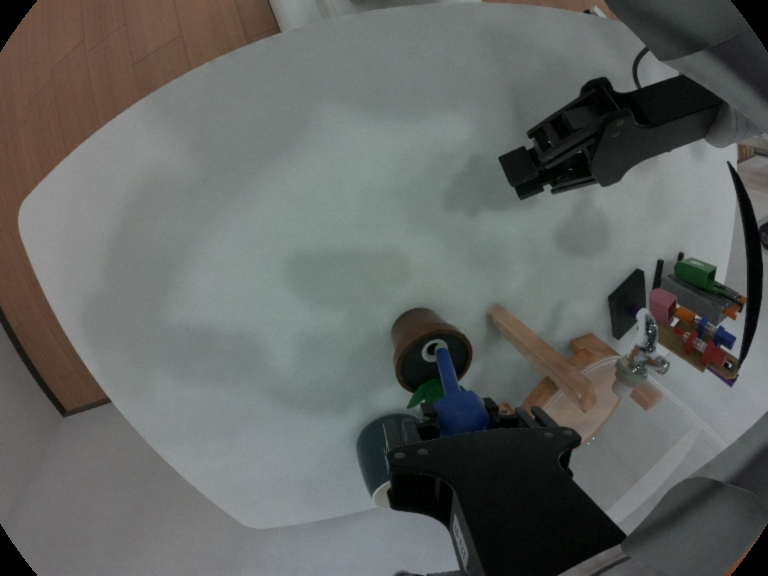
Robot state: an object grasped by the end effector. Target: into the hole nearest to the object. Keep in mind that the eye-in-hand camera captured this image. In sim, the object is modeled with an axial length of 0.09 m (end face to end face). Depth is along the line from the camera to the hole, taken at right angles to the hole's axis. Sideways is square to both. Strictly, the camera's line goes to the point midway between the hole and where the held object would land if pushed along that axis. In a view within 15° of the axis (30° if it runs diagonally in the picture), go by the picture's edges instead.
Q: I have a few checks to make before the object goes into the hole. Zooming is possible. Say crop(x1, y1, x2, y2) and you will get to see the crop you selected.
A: crop(390, 290, 490, 390)
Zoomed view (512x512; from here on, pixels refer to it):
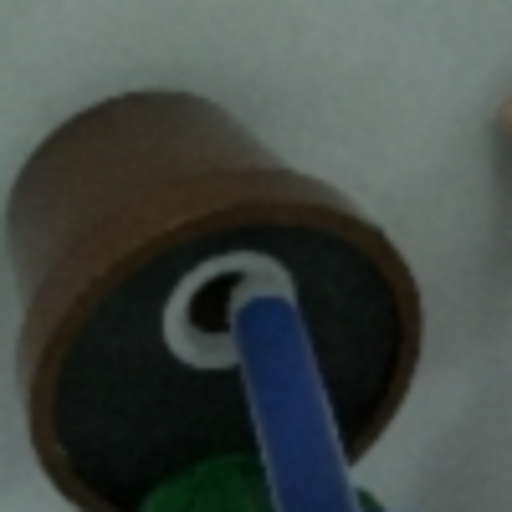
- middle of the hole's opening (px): [229, 311]
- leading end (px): [257, 295]
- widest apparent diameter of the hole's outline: 96 px
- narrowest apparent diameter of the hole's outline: 72 px
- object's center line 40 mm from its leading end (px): [306, 468]
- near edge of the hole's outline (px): [209, 280]
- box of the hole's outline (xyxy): [184, 271, 273, 351]
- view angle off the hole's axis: 39.8 degrees
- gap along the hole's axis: 3.0 mm
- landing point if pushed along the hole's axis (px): [251, 285]
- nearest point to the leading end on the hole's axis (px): [235, 322]
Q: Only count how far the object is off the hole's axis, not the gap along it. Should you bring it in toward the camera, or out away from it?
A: Out away from it
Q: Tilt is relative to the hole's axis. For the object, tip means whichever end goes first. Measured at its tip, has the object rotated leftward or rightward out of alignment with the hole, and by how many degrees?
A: Rightward, 9.9°
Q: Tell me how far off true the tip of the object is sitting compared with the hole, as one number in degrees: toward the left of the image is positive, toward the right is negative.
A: -9.9°
